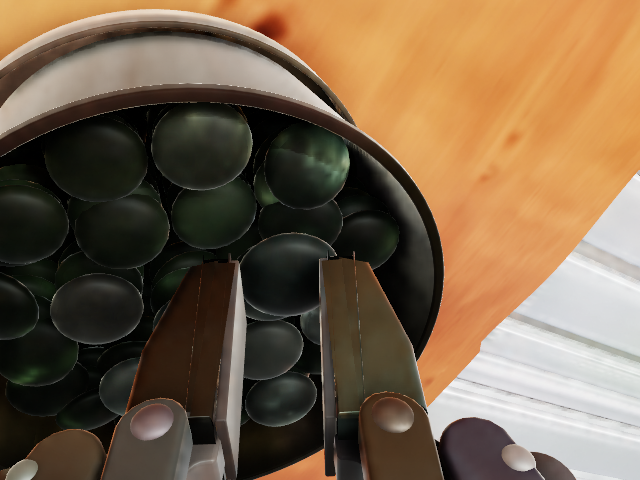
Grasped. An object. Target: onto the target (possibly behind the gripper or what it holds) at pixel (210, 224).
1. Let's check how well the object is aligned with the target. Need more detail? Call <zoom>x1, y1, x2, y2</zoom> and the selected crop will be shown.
<zoom>160, 100, 390, 330</zoom>
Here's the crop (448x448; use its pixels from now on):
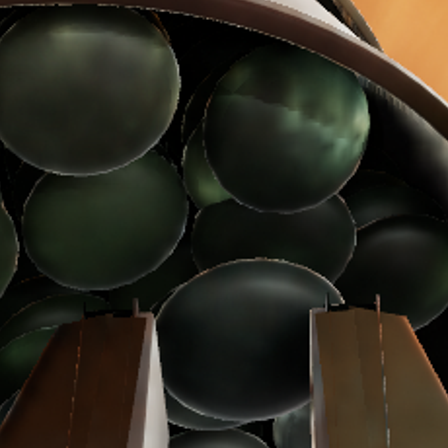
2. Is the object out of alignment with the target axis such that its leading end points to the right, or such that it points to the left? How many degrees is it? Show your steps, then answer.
Leading end at (250, 330)
10 mm back along its center line: (262, 396)
If it were straight, that would be at (272, 393)
The difference has a component of 10.4 px to the left
At about 10.07 px/mm, that's 10.4 / 10.07 = 1.0 mm
Its rear end leans asin(1.0 / 10) = 6° that way, so its leading end points to the right
Final answer: right, 6 degrees
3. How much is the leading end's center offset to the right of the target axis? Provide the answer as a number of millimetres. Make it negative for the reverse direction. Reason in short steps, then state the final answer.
Leading end at (250, 330), target at (97, 242)
Gap along the axis ≈ 26.8 mm
Pushed straight on, it lands at (201, 189)
Its miss has a component of 114.1 px to the right
Scale that way ≈ 8.38 px/mm
Offset = 114.1 / 8.38 = 13.6 mm
Final answer: 13.6
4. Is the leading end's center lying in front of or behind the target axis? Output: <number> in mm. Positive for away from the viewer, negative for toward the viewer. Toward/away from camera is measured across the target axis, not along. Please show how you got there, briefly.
Leading end at (250, 330), target at (97, 242)
Gap along the axis ≈ 26.8 mm
Pushed straight on, it lands at (201, 189)
Its miss has a component of 22.0 px toward the viewer
Scale that way ≈ 6.77 px/mm
Offset = 22.0 / 6.77 = 3.2 mm
Final answer: -3.2
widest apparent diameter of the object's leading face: 199 px
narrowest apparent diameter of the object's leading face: 149 px
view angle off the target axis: 36 degrees
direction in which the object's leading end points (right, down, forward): [-0.15, -0.62, 0.77]
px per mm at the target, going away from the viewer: 6.7
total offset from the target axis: 14.0 mm
